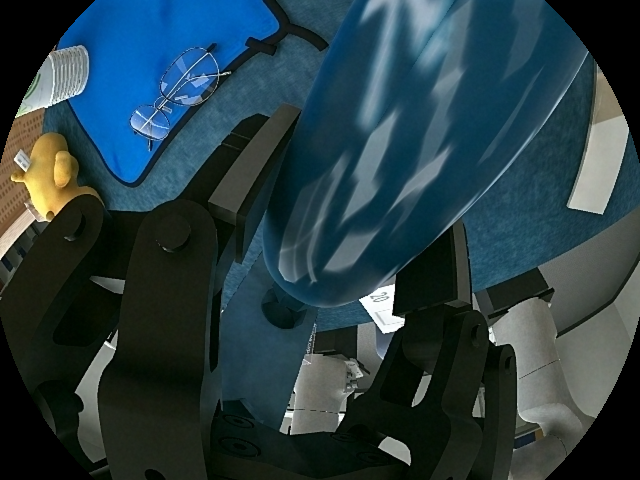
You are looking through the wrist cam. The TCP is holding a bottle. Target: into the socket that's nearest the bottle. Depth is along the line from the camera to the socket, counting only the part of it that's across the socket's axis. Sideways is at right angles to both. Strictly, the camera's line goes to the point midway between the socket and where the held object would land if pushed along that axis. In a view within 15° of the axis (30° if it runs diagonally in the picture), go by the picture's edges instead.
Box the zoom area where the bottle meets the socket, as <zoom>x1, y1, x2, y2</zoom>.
<zoom>200, 170, 440, 410</zoom>
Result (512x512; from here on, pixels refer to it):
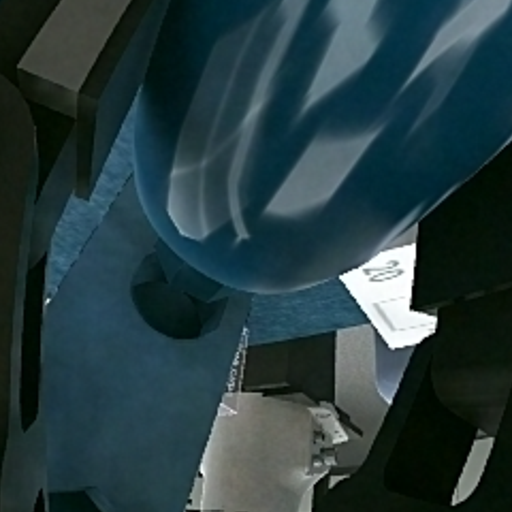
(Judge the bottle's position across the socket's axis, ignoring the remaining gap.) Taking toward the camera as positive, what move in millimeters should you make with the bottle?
3.5 mm
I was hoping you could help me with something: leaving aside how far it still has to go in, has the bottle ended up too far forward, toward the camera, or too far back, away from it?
back
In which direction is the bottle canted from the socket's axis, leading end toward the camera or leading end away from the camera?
Away
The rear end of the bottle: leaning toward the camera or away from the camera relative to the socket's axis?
Toward
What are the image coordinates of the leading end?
(205, 254)
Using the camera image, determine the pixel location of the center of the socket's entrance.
(180, 292)
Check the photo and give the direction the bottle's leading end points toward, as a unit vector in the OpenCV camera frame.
[-0.37, 0.58, 0.72]
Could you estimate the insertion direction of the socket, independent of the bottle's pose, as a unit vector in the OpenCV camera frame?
[-0.43, 0.65, 0.62]
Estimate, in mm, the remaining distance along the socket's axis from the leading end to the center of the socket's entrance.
12.2 mm
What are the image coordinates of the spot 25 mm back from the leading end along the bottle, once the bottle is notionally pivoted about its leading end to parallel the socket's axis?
(257, 181)
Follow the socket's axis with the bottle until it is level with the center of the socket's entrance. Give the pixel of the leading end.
(186, 280)
